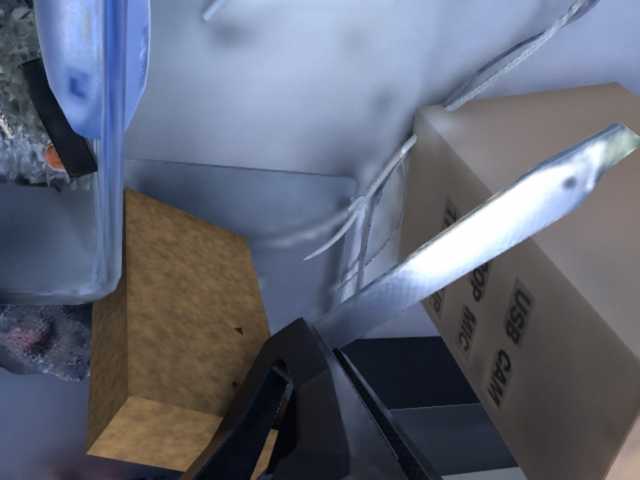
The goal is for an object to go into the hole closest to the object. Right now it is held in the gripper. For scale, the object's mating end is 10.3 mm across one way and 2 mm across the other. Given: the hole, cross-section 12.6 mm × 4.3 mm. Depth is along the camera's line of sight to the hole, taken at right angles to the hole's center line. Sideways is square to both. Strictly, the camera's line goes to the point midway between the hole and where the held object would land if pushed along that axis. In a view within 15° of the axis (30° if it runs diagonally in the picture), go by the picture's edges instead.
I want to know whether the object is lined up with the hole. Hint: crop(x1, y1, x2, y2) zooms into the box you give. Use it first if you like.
crop(170, 290, 350, 470)
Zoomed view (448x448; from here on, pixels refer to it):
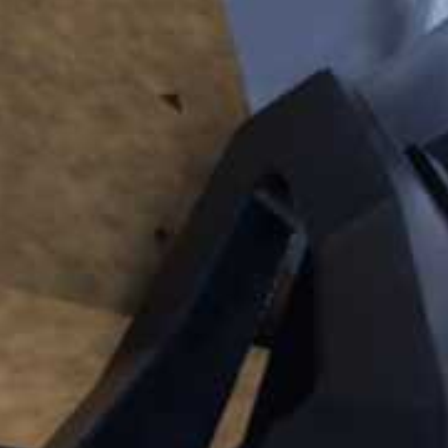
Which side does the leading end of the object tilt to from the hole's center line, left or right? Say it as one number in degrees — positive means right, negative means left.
-15
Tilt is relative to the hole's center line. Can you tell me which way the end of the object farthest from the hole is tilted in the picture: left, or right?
Right
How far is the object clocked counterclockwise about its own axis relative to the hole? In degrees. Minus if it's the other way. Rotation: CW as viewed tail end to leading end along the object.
-13
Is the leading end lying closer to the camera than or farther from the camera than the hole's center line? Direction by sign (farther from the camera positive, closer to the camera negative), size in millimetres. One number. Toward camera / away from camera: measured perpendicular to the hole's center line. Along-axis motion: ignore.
2.5
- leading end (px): [208, 230]
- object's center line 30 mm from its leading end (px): [415, 99]
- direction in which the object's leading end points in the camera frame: [-0.78, 0.54, 0.32]
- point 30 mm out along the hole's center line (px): [357, 78]
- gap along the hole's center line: 1.1 mm
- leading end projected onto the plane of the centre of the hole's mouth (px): [203, 236]
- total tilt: 15°
